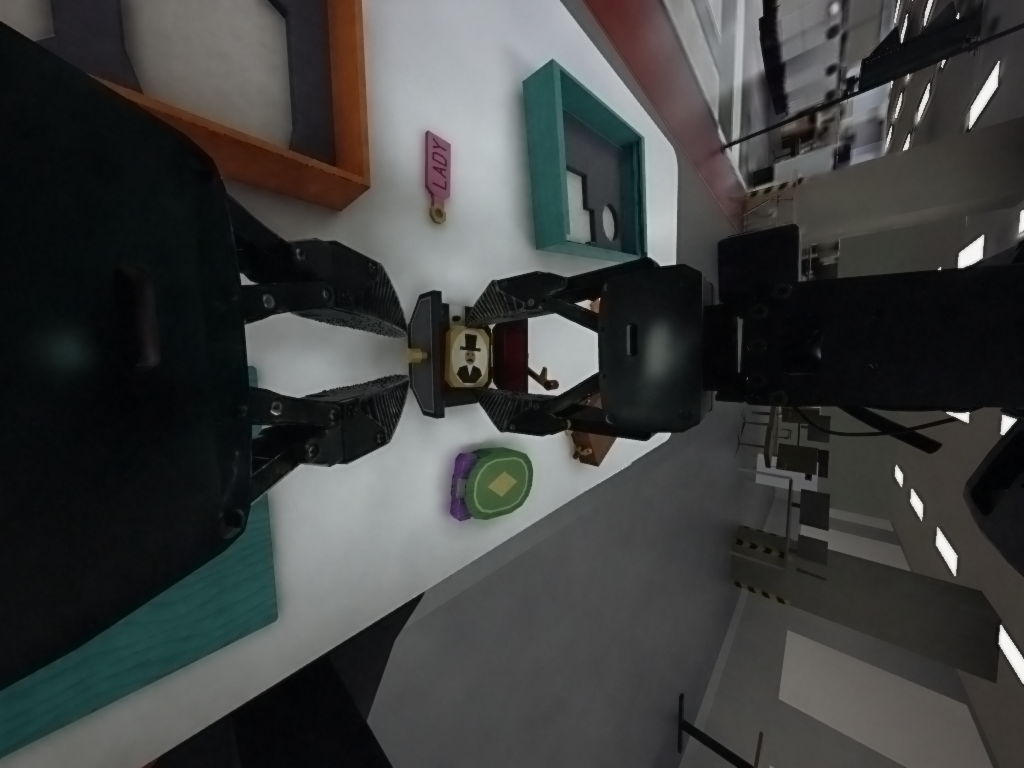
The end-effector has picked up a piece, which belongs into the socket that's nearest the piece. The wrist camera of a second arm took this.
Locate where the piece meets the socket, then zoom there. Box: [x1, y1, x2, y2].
[400, 280, 540, 420]
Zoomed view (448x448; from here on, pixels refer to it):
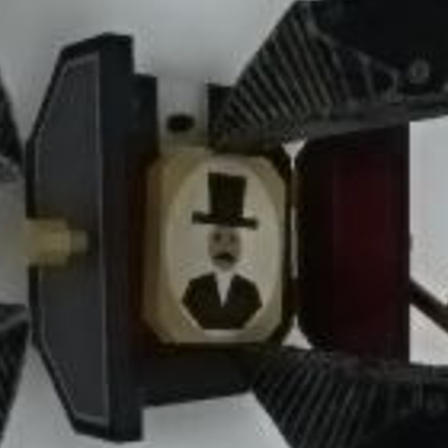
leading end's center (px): [209, 248]
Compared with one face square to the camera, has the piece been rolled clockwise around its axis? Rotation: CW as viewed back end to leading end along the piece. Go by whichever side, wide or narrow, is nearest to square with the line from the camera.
yes
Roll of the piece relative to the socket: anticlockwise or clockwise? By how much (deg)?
clockwise, 4.6°
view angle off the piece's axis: 34.4°
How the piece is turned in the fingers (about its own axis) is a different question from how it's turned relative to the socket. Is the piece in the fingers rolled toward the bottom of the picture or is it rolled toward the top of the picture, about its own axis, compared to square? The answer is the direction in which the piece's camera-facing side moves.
up
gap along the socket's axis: 8.2 mm
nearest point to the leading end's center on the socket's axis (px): [208, 258]
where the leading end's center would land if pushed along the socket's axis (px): [189, 249]
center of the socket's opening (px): [188, 258]
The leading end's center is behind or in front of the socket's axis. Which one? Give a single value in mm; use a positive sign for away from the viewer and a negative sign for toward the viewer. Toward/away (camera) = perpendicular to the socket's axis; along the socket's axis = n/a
0.4
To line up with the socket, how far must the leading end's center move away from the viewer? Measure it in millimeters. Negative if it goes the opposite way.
-0.4
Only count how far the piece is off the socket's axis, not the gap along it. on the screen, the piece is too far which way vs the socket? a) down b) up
b
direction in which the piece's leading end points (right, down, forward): [-0.67, -0.03, 0.74]
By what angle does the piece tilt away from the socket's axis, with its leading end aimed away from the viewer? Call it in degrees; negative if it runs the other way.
4.5
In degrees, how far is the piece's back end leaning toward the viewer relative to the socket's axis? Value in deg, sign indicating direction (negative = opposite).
4.5
